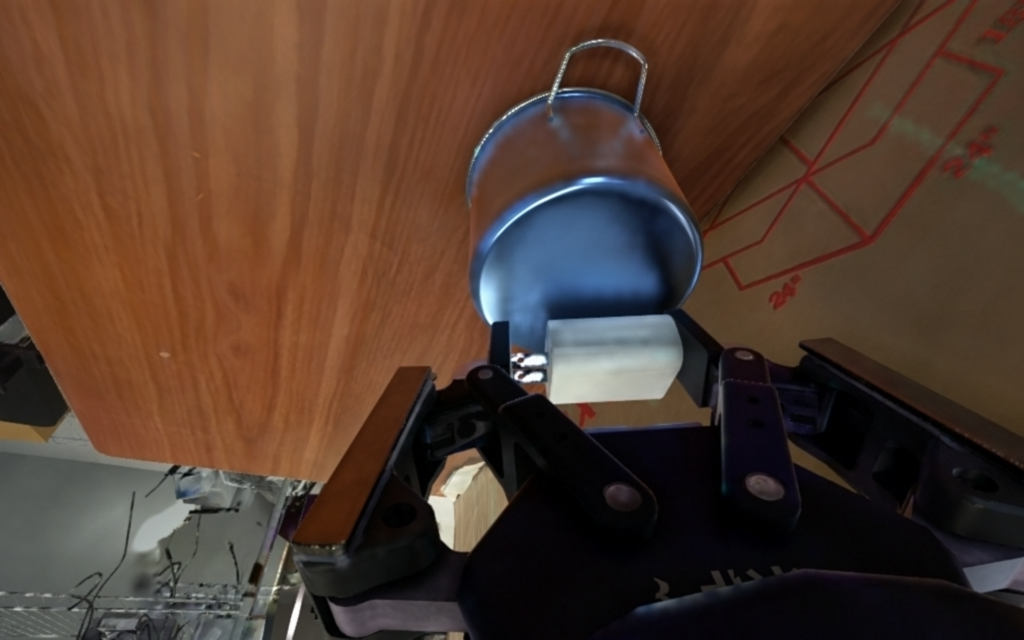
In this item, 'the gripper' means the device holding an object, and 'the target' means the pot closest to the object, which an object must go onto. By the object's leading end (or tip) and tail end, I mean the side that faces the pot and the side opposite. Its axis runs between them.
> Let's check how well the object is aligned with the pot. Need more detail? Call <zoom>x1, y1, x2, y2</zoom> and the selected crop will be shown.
<zoom>430, 130, 830, 530</zoom>
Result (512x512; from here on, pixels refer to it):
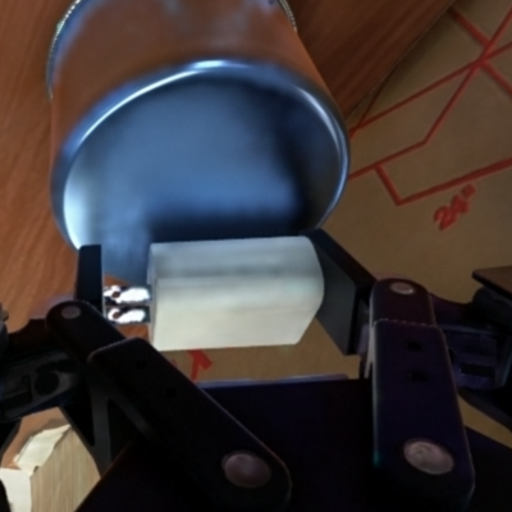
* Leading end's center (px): [219, 265]
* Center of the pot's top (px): [202, 202]
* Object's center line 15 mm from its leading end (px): [227, 304]
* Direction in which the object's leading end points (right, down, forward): [-0.04, -0.80, 0.60]
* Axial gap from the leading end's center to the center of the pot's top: 3 mm
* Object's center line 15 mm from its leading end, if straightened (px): [228, 301]
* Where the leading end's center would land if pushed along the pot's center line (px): [217, 258]
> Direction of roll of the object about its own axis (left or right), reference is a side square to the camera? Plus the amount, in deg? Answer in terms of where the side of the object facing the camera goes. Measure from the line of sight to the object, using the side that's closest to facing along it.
15.0° right
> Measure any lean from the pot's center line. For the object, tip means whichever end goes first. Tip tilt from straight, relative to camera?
6.1° toward the camera.
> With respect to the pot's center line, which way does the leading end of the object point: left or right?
Right
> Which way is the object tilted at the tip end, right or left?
Right
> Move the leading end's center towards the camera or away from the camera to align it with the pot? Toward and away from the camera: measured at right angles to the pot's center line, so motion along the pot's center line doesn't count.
Towards
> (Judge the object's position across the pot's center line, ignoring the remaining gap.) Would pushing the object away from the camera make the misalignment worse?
Yes
